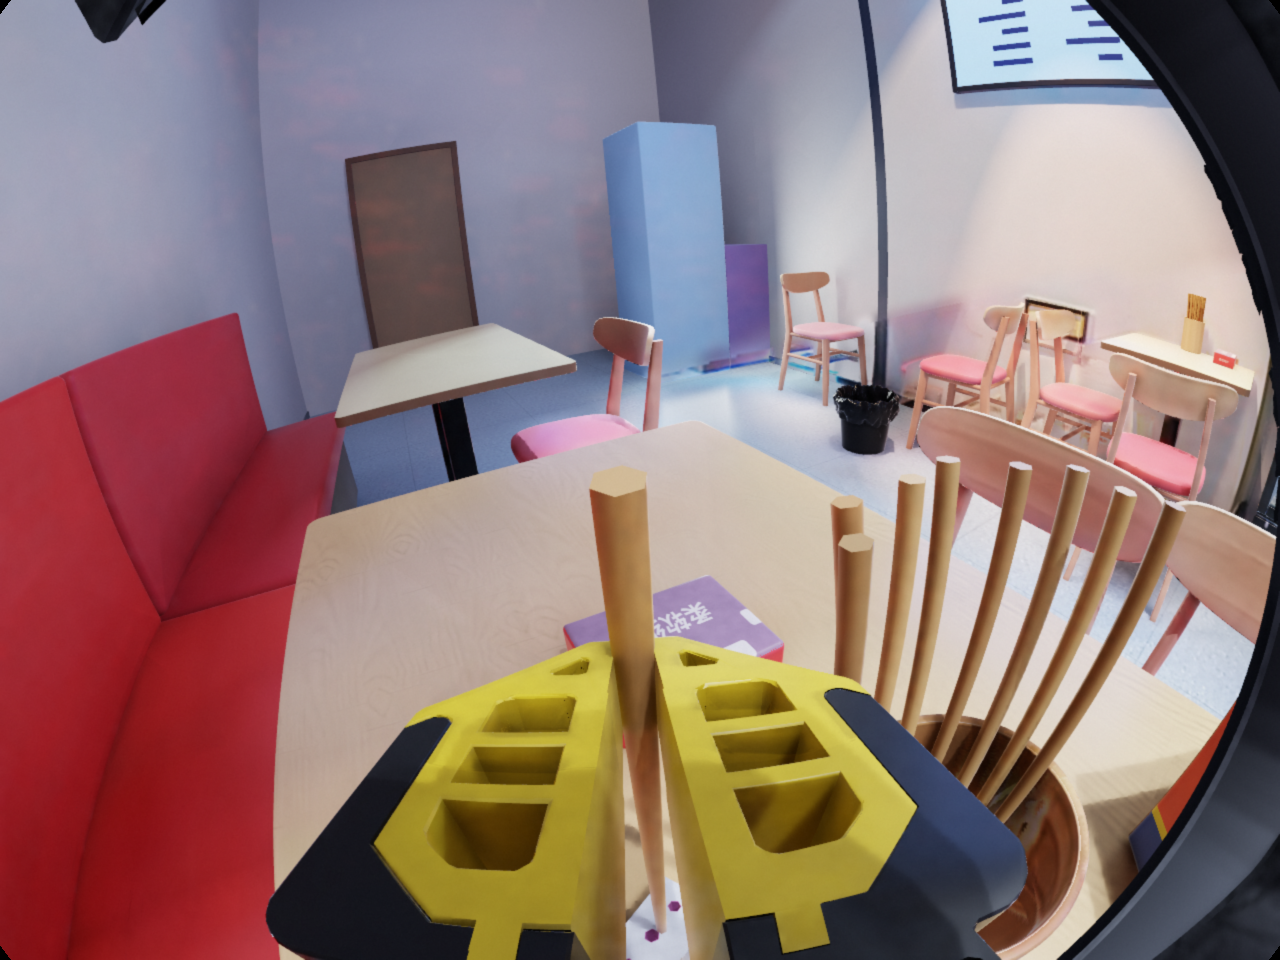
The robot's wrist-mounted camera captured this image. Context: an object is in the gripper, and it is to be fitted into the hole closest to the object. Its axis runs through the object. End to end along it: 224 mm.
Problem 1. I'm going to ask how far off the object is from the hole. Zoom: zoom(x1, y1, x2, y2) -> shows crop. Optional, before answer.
zoom(630, 860, 730, 960)
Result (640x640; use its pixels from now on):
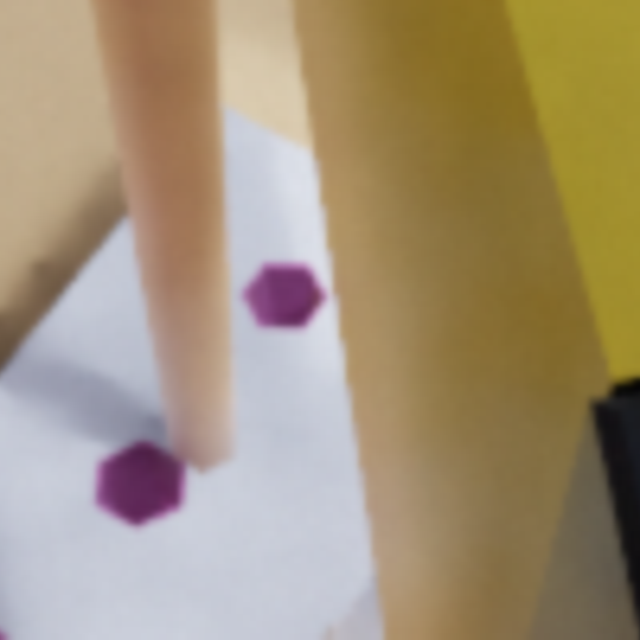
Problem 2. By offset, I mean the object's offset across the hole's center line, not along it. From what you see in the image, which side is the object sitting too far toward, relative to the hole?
The right
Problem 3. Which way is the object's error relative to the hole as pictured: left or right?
Right
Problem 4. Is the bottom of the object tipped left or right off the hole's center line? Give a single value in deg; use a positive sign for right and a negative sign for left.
-1
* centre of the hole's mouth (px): (140, 484)
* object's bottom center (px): (204, 442)
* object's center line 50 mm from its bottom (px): (185, 264)
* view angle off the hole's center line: 17 deg
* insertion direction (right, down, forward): [0.08, 0.90, 0.43]
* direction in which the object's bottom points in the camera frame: [0.05, 0.86, 0.50]
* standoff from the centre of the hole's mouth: 7.5 mm
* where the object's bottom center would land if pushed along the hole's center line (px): (209, 471)
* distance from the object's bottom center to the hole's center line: 4.9 mm
